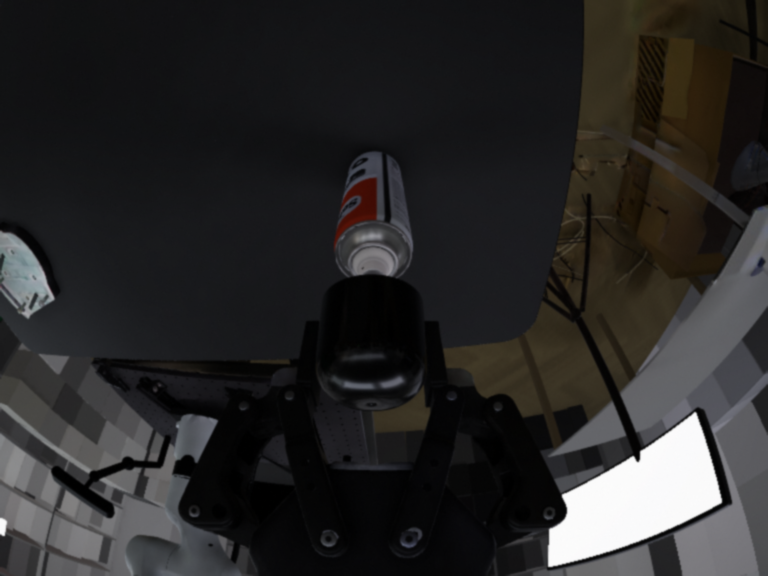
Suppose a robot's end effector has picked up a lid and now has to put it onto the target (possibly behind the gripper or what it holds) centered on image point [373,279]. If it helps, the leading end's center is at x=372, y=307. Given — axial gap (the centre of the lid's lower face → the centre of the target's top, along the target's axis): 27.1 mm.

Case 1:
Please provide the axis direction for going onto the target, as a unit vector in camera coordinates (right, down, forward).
[-0.02, -0.65, 0.76]
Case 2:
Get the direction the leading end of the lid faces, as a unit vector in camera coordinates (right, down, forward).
[-0.01, -0.78, 0.62]
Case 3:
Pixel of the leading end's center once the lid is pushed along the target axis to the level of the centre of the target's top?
x=372, y=274
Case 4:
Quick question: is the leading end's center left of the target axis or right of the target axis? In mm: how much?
left, 0.2 mm
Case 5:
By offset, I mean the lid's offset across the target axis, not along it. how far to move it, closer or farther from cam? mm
farther, 3.7 mm
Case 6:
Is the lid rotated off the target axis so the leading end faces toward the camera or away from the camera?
toward
